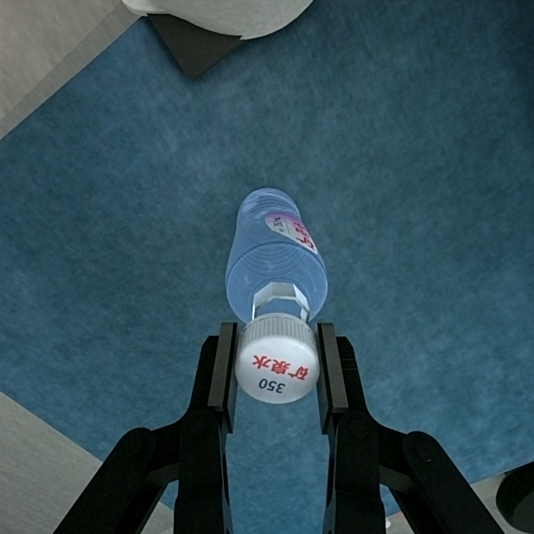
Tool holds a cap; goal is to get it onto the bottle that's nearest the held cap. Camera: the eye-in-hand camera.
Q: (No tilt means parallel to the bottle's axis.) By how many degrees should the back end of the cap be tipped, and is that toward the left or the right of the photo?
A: 3°, toward the right.

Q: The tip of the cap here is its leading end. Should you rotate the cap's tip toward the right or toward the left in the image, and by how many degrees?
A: Toward the left, 3°

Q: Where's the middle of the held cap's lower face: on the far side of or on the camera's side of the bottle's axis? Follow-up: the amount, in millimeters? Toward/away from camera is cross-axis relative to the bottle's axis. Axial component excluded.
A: 3.1 mm to the far side

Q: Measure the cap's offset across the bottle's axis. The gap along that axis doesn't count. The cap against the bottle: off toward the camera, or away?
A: away

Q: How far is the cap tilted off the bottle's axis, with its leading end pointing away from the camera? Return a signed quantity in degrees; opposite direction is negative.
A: 2

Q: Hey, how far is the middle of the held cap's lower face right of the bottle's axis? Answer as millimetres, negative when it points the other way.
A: -3.1

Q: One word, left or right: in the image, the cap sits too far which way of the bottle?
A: left

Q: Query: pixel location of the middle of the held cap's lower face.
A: (276, 345)

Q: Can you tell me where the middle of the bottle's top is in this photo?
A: (281, 320)

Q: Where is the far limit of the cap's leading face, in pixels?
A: (280, 376)

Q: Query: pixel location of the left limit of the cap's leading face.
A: (238, 348)

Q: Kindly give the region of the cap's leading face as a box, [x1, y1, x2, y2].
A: [238, 312, 315, 376]

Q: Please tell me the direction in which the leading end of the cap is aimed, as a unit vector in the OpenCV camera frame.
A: [0.02, -0.39, 0.92]

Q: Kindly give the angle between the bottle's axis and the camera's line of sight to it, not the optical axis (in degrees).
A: 34

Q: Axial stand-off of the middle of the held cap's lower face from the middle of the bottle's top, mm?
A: 13.9 mm

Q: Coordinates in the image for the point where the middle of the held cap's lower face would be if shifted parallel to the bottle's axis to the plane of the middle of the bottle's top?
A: (275, 326)

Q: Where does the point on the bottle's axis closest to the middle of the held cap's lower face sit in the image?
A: (283, 338)
